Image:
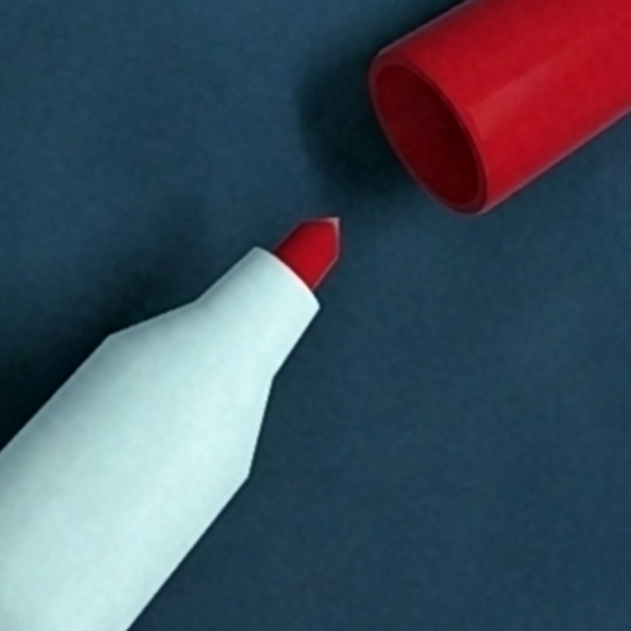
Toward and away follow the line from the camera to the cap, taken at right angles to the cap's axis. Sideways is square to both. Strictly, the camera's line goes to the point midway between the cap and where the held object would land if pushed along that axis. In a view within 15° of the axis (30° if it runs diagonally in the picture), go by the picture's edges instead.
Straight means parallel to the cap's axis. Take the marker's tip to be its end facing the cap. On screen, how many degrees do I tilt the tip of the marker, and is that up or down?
15°, down
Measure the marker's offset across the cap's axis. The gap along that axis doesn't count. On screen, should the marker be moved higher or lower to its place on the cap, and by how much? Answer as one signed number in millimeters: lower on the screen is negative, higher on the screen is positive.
+2 mm
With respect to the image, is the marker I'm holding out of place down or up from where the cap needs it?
down
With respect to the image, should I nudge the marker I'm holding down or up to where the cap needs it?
up
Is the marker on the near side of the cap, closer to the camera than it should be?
Yes
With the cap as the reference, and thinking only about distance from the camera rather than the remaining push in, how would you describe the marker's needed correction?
Further from the camera
